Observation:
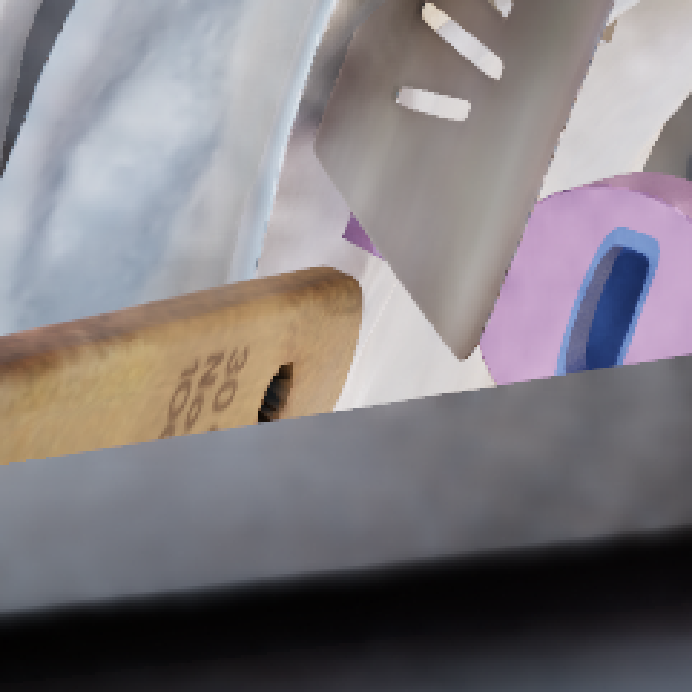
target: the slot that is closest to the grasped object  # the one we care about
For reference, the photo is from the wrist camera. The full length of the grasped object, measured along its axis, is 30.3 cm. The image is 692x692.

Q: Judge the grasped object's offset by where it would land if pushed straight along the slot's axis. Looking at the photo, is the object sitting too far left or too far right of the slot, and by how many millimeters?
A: Too far left, 7.0 mm
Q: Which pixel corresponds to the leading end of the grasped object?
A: (322, 359)
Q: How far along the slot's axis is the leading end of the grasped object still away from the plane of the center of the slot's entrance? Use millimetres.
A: Can't tell exactly when looking along the axis: about 73 to 107 mm. A look from the side would help.
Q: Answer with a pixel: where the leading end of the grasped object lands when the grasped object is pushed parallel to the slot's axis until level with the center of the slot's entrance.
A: (557, 264)
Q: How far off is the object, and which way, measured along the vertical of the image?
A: 7.8 mm toward the top
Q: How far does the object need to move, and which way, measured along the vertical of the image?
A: 7.8 mm toward the bottom
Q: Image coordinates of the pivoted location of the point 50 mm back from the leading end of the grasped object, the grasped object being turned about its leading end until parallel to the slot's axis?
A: (125, 439)
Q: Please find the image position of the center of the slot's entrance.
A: (603, 319)
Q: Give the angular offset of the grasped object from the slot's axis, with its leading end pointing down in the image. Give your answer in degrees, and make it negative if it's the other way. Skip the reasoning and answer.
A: 1
